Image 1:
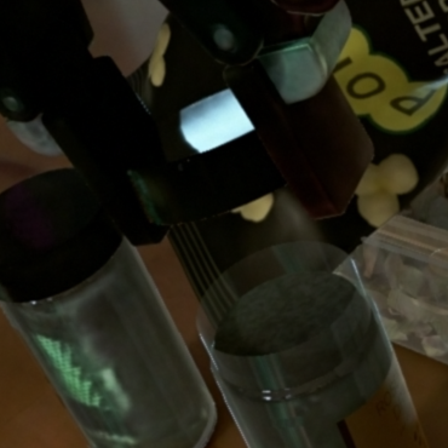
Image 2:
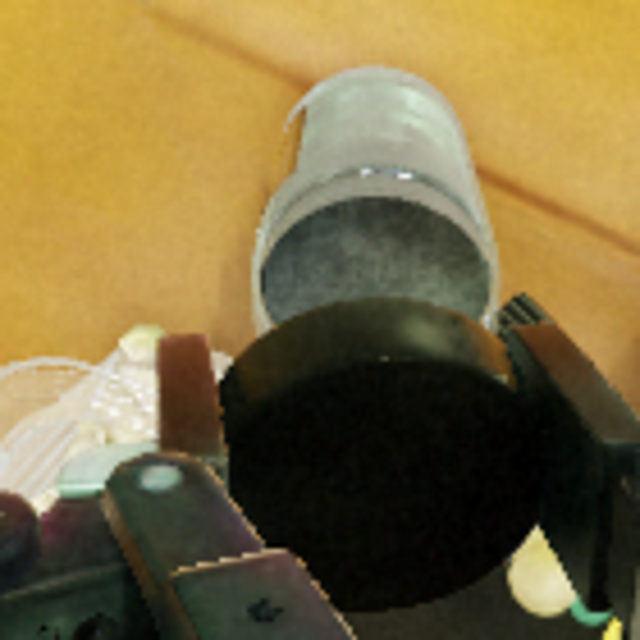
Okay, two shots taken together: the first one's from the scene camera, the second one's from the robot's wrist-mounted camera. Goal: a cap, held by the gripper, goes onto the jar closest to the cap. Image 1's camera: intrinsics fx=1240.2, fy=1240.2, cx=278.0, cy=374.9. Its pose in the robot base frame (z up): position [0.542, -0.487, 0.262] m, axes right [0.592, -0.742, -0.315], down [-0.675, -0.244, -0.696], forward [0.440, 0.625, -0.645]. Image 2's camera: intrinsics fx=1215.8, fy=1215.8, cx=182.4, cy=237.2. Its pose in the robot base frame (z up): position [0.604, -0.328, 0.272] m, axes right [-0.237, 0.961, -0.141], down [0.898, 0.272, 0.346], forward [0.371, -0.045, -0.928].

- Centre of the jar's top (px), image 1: (286,322)
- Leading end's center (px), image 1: (239,173)
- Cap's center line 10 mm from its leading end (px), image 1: (220,131)
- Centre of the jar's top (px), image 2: (374,291)
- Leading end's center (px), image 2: (365,429)
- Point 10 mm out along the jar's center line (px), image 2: (374,316)
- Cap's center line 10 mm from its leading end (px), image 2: (377,480)
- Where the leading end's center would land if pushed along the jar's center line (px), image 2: (365,310)
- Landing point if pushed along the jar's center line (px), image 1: (297,312)

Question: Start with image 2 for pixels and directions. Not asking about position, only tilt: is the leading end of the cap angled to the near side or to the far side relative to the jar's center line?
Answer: Near side

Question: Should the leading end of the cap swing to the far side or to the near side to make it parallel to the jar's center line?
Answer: Far side

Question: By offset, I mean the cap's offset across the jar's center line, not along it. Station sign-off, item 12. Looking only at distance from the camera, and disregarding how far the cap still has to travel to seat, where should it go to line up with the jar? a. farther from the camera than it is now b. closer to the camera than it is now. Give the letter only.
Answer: b

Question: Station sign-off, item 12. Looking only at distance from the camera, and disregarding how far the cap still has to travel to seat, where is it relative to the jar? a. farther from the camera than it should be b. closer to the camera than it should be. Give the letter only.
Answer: a

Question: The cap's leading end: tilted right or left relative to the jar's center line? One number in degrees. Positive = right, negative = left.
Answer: -9

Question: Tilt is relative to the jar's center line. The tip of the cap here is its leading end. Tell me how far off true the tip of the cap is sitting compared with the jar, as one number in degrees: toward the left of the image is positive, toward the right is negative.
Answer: 9°

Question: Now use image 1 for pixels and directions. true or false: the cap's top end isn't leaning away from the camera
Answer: false
